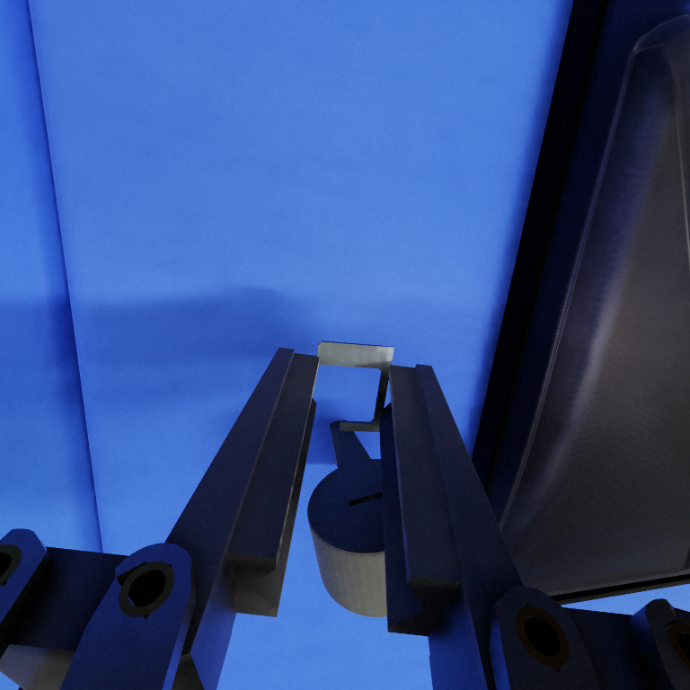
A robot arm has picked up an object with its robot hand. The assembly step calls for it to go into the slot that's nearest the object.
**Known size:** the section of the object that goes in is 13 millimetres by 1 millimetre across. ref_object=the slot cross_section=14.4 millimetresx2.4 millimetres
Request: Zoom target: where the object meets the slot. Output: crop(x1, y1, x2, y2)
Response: crop(220, 290, 460, 530)
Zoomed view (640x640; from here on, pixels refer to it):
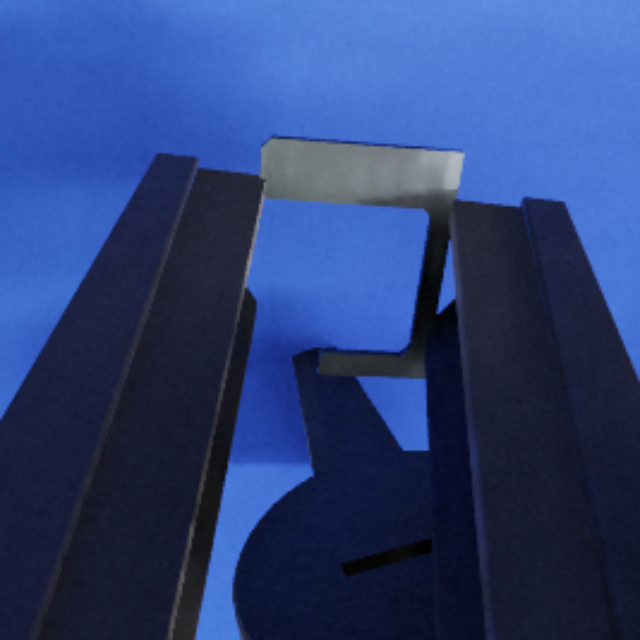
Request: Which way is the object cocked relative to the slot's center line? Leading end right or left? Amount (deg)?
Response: 15° left
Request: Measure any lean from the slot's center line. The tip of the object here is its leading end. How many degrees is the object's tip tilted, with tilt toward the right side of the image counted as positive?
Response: -15°
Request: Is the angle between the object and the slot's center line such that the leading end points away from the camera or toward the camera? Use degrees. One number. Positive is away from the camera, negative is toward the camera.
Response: 3
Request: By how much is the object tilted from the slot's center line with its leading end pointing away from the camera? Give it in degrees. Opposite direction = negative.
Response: 3
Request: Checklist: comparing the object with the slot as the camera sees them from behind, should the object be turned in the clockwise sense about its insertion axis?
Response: No
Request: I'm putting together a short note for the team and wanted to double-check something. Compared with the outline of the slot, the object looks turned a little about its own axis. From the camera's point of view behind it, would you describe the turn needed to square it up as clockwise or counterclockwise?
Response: Counterclockwise
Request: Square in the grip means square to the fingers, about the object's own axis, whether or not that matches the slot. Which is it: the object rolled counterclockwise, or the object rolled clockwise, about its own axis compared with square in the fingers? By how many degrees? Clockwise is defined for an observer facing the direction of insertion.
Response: 7° counterclockwise
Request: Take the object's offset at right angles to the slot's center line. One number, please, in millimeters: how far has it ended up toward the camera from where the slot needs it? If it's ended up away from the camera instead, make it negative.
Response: -1.6 mm
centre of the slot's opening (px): (398, 554)
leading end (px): (371, 374)
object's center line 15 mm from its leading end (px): (388, 262)
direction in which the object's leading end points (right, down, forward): [-0.11, 0.94, 0.33]
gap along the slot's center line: 25.1 mm
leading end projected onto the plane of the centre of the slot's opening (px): (397, 545)
